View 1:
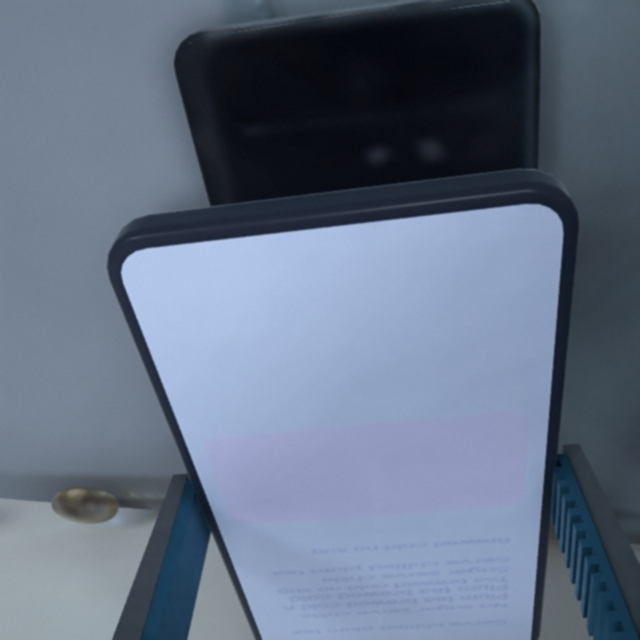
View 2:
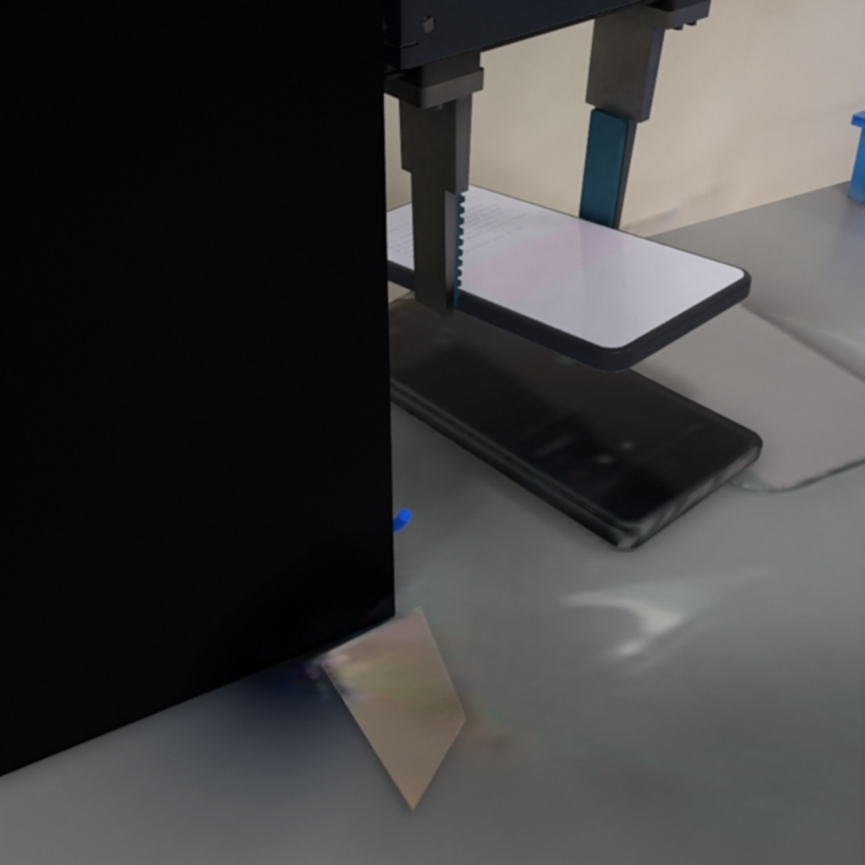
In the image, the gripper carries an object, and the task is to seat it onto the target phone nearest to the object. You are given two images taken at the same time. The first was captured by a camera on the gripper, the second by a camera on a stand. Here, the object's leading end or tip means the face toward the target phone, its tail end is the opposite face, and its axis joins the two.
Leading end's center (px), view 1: (372, 474)
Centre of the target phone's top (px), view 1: (389, 342)
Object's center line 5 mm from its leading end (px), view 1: (373, 491)
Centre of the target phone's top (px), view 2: (522, 380)
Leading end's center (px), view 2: (526, 271)
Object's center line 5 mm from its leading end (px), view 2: (525, 259)
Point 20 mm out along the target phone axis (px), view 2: (525, 338)
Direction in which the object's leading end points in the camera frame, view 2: [0.06, 0.83, 0.55]
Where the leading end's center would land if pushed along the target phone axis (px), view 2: (519, 366)
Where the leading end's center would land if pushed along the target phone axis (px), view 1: (368, 366)
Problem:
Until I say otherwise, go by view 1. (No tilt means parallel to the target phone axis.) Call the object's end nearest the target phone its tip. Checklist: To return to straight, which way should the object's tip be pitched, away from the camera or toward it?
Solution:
The tip should be pitched 5° away from the camera.
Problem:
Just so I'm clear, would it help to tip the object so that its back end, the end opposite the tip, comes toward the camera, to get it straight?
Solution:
Yes
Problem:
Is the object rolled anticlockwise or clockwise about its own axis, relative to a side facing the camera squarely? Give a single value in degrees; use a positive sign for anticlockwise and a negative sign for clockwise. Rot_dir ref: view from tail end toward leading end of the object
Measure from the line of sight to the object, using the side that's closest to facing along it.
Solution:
4
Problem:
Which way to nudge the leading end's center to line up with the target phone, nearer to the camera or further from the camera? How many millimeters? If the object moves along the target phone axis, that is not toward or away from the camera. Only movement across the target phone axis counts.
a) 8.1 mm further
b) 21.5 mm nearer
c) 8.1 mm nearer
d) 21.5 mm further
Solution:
c
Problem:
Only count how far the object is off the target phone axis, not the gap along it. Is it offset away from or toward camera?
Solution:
Away
